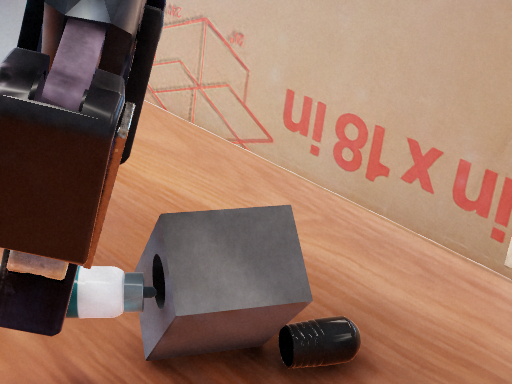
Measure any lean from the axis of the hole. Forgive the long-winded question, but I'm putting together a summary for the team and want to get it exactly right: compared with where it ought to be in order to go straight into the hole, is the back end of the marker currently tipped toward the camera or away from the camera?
Away

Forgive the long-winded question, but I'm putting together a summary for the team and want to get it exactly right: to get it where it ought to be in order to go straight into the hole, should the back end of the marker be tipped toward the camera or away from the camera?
Toward

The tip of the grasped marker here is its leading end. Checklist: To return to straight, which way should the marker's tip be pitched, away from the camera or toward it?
The tip should be pitched 14° away from the camera.

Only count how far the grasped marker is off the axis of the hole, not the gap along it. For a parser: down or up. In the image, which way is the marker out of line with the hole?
down

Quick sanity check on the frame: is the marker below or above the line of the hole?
Below

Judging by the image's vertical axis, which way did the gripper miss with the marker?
Down

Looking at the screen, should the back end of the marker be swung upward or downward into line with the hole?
downward

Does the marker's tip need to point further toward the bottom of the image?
No

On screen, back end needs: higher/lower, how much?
Lower, 6°
